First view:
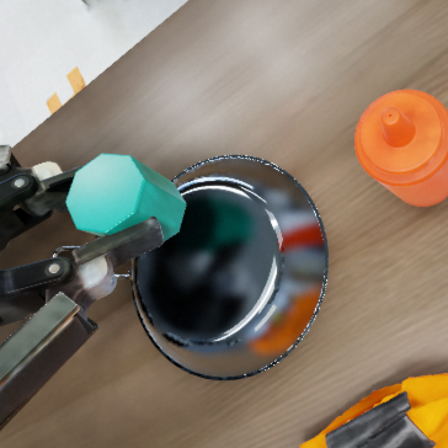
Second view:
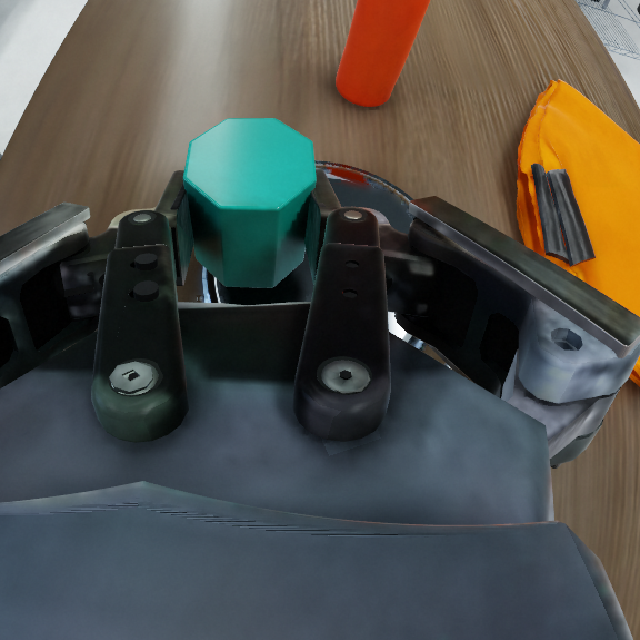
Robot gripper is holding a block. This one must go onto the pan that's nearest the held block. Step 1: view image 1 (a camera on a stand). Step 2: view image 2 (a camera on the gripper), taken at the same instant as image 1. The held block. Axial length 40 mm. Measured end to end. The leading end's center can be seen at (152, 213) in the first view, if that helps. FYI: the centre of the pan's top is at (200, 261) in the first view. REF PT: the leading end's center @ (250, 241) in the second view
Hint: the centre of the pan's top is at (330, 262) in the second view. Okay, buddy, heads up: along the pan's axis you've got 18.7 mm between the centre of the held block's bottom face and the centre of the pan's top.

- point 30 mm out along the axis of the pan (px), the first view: (165, 258)
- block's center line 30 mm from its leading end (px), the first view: (117, 197)
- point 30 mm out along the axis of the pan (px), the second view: (345, 224)
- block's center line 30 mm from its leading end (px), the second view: (251, 181)
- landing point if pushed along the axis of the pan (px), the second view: (250, 264)
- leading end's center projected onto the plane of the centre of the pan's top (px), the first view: (173, 218)

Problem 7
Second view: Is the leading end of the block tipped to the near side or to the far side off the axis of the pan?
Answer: near side

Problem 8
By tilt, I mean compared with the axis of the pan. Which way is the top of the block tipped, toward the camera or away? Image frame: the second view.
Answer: away

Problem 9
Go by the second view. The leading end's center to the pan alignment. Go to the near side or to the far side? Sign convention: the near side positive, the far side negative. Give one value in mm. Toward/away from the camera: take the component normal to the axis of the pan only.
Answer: -8

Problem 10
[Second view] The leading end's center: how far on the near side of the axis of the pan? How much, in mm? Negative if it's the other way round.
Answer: 8

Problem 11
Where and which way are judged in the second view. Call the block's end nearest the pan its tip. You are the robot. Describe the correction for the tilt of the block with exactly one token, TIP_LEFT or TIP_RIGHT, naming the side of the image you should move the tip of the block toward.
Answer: TIP_LEFT

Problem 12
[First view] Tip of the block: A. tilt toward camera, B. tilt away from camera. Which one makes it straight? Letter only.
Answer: A

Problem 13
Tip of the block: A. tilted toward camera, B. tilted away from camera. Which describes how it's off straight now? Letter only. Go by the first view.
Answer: B
